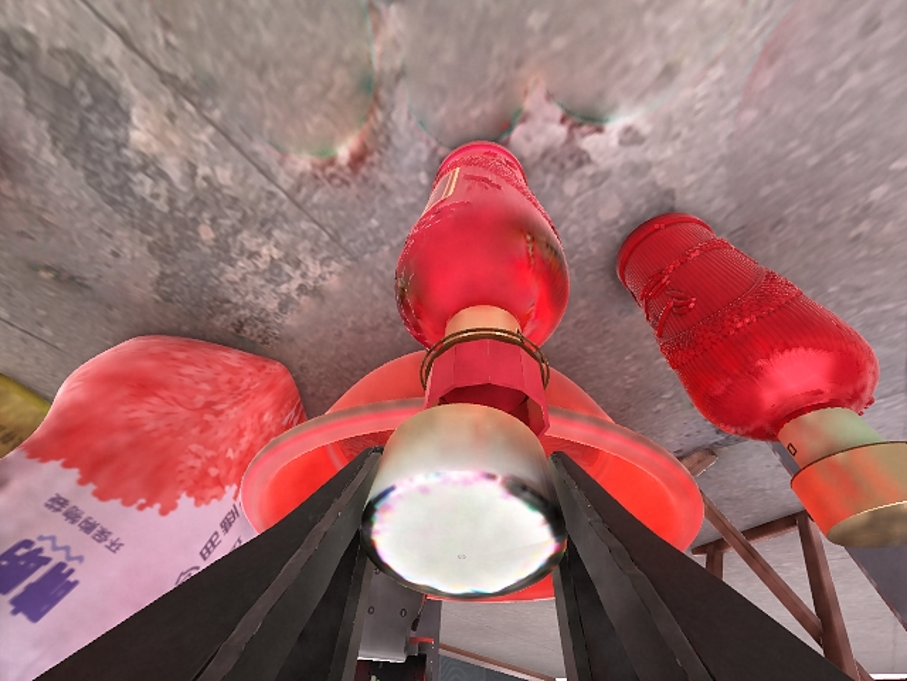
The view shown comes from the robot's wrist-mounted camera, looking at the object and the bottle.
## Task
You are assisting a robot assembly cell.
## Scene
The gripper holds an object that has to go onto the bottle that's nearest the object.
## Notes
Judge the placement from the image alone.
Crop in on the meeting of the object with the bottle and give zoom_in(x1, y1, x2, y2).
zoom_in(350, 280, 700, 630)
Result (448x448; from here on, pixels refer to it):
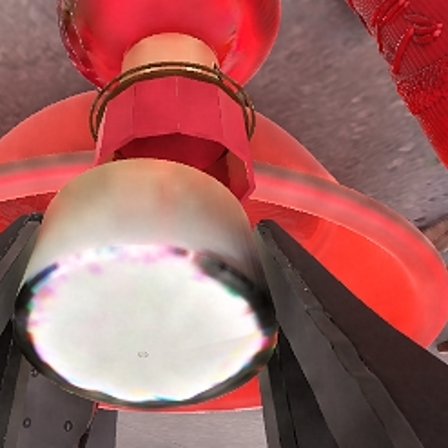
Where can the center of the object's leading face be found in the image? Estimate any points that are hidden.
(145, 239)
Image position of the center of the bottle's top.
(172, 185)
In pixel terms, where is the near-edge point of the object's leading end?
(143, 156)
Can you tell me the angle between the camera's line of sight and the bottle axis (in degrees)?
53.9
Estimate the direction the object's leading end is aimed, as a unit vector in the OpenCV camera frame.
[0.05, -0.46, 0.89]
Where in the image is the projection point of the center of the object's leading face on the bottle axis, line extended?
(174, 241)
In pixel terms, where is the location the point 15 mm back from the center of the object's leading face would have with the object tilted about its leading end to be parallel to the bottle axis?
(143, 311)
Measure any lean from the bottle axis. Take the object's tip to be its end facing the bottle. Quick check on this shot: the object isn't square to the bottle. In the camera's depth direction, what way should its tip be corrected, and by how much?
Toward the camera, 12.8°
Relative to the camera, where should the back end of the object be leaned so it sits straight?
Away from the camera
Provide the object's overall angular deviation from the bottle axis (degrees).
12.8
